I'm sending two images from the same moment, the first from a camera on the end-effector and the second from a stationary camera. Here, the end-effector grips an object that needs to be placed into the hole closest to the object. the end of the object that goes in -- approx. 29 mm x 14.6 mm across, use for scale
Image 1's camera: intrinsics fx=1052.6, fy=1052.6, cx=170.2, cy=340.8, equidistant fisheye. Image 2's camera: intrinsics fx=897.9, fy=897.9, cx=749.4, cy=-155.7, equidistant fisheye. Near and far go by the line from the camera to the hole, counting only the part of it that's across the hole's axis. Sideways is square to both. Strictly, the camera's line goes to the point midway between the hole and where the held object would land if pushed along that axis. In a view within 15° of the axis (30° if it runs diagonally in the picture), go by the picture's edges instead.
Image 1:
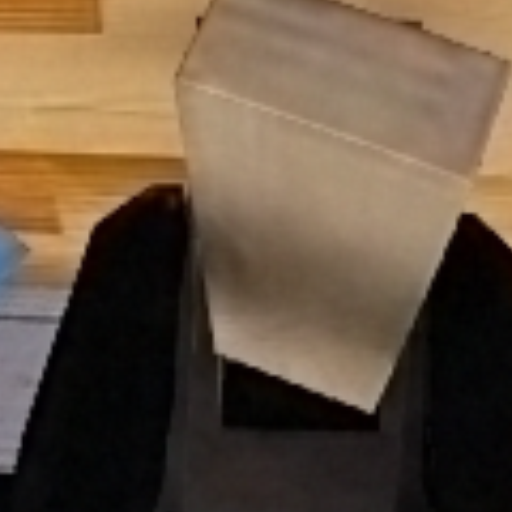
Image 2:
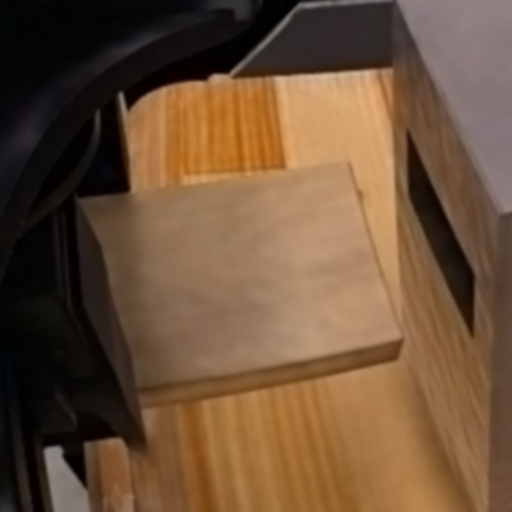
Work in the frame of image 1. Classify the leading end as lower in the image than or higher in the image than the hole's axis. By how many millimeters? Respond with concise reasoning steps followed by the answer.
Leading end at [308, 345], hole at [303, 385]
Gap along the axis ≈ 10.1 mm
Pushed straight in, it lands at [306, 360]
Its miss has a component of 24.8 px toward the top of the picture
Scale that way ≈ 5.41 px/mm
Offset = 24.8 / 5.41 = 4.6 mm
Answer: higher, 4.6 mm
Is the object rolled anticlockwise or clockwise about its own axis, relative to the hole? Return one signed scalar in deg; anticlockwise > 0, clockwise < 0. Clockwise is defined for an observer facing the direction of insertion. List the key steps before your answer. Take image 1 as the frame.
Across its leading end, its midline runs from [229, 315] to [387, 376]
Matched to the hole, that would run from [223, 343] to [392, 347]
So it's rolled about 21° clockwise
Answer: -21
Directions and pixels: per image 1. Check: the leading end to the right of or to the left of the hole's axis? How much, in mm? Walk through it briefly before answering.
Leading end at [308, 345], hole at [303, 385]
Gap along the axis ≈ 10.1 mm
Pushed straight in, it lands at [306, 360]
Its miss has a component of 4.1 px to the right
Scale that way ≈ 5.56 px/mm
Offset = 4.1 / 5.56 = 0.7 mm
Answer: right, 0.7 mm
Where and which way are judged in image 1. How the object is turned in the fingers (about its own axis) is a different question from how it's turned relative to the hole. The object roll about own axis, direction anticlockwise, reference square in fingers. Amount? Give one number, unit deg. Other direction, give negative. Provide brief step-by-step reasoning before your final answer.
Across its leading end, its midline runs from [229, 315] to [387, 376]
Square in the fingers, that would run from [223, 338] to [392, 352]
So it's rolled about 17° clockwise
Answer: -17
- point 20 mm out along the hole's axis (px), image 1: [306, 356]
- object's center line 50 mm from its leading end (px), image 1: [320, 240]
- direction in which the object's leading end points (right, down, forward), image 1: [0.09, 0.27, 0.96]
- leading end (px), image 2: [374, 261]
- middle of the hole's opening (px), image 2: [437, 231]
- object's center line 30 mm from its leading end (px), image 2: [183, 294]
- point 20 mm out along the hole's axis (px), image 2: [309, 256]
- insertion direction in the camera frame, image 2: [0.81, -0.05, 0.59]
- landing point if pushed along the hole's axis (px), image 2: [436, 248]
